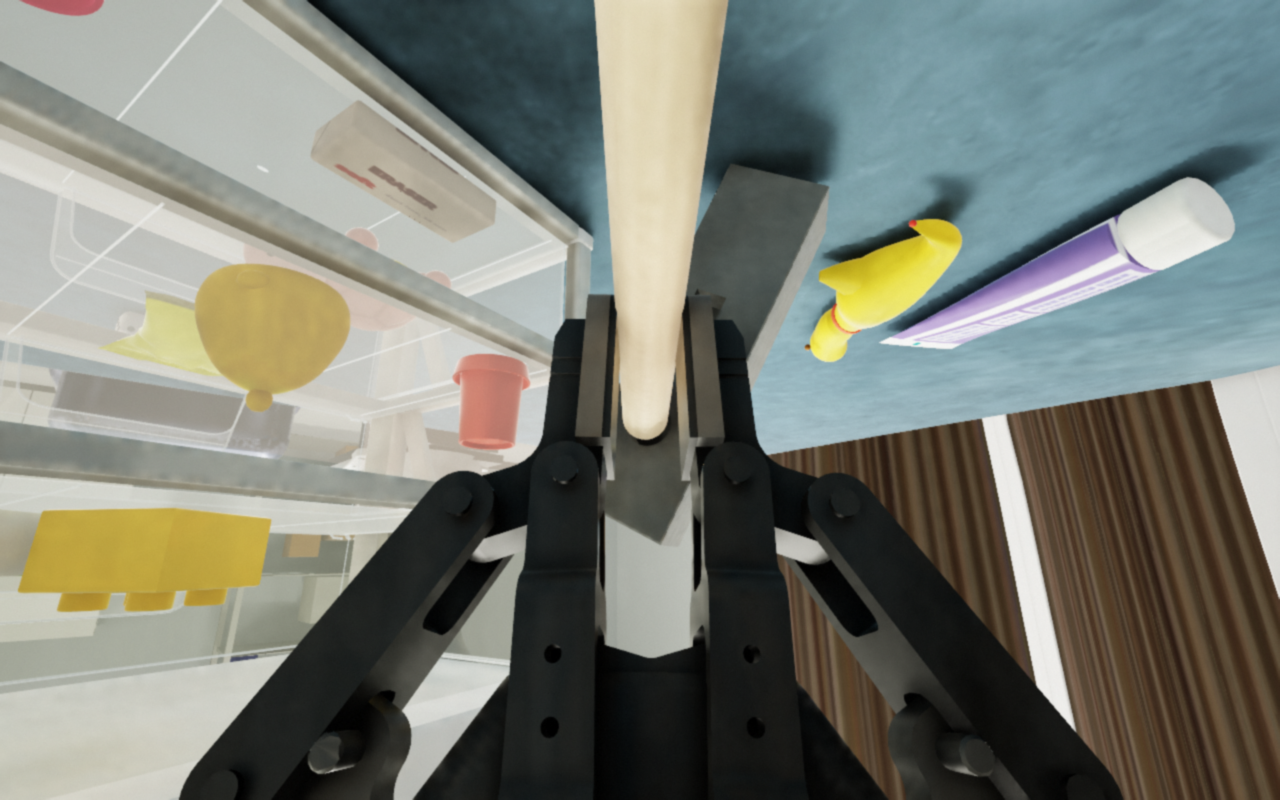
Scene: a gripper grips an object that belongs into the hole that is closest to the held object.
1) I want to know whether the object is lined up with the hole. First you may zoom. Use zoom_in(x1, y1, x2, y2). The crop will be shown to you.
zoom_in(560, 350, 700, 490)
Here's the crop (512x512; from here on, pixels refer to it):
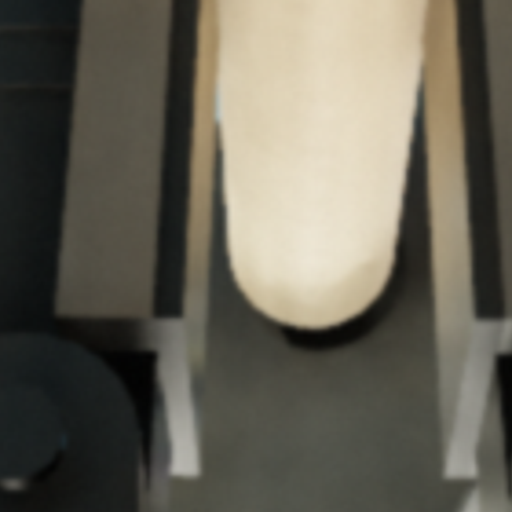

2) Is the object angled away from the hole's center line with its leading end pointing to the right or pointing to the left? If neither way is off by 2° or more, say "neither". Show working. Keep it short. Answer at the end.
Leading end at [311, 257]
30 mm back along its center line: [316, 120]
If it were straight, that would be at [212, 166]
The difference has a component of 98.7 px to the right
At about 12.19 px/mm, that's 98.7 / 12.19 = 8.1 mm
Its tail end leans asin(8.1 / 30) = 16° that way, so its leading end points to the left
=> left

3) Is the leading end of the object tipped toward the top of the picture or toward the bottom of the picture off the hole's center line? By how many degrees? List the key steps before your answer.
Leading end at [311, 257]
30 mm back along its center line: [316, 120]
If it were straight, that would be at [212, 166]
The difference has a component of 41.8 px toward the top of the picture
At about 12.05 px/mm, that's 41.8 / 12.05 = 3.5 mm
Its tail end leans asin(3.5 / 30) = 7° that way, so its leading end points toward the bottom of the picture
=> down, 7°

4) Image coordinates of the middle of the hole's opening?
[321, 265]

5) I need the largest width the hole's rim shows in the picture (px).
171 px

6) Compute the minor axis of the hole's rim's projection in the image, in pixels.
159 px

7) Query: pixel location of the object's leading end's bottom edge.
[311, 332]

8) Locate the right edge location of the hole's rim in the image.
[405, 260]

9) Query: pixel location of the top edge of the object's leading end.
[310, 185]

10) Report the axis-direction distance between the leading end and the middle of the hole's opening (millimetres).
4.1 mm

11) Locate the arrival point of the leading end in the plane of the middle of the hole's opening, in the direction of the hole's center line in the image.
[322, 268]

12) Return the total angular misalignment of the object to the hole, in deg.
17°
